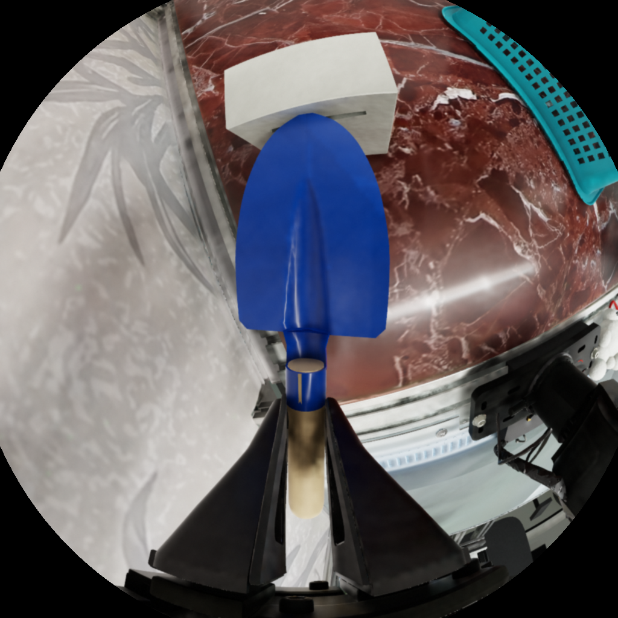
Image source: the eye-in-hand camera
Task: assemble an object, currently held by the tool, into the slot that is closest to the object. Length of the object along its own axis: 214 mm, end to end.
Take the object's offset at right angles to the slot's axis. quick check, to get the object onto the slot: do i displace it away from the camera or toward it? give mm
away from the camera, 8.8 mm
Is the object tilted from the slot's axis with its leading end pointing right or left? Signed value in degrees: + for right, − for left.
6
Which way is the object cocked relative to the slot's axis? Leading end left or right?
right
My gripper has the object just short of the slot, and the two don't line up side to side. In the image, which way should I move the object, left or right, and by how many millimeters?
Right, 4.5 mm
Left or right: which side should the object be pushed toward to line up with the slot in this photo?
right
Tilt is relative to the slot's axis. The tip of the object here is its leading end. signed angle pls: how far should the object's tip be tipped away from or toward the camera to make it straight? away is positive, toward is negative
-7°
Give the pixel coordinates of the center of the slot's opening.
[317, 120]
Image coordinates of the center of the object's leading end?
[305, 114]
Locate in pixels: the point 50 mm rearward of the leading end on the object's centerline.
[306, 219]
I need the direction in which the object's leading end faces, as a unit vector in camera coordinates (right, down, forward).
[0.00, -0.98, -0.18]
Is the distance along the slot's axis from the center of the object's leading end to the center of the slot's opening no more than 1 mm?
yes
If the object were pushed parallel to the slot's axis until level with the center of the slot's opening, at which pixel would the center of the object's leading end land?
[305, 113]
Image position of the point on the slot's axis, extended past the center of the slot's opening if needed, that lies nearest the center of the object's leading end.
[317, 121]
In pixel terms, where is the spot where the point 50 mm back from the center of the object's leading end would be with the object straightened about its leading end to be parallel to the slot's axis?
[321, 220]
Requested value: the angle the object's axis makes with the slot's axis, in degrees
9°
